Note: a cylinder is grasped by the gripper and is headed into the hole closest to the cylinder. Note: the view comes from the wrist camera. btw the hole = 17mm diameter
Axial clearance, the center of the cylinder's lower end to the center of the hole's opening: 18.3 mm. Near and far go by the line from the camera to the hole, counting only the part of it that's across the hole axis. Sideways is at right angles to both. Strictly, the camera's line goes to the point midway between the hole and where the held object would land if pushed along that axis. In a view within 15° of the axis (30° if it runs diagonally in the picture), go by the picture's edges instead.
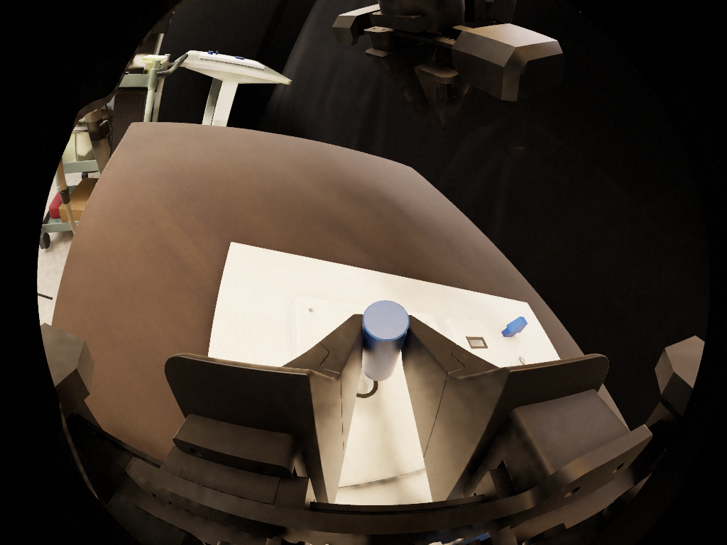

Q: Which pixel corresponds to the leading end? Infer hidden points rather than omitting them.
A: (378, 366)

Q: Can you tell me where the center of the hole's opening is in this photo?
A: (360, 379)

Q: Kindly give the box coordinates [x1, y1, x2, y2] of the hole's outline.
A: [345, 366, 374, 394]

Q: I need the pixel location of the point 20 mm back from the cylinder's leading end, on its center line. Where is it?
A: (381, 351)

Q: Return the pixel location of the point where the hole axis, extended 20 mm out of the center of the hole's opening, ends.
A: (377, 363)

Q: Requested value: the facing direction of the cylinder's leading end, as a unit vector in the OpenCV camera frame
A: [-0.01, 0.63, 0.78]

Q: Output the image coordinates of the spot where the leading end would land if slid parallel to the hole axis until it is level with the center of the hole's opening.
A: (362, 380)

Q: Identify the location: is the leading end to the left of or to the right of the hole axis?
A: right

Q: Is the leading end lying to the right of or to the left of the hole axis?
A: right

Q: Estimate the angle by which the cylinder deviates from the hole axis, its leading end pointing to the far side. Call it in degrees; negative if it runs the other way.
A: 24

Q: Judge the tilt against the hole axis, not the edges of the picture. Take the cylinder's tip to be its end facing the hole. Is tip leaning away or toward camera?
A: away

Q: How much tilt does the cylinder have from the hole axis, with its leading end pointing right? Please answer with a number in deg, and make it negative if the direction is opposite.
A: 11

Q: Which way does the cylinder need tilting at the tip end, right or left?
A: Left
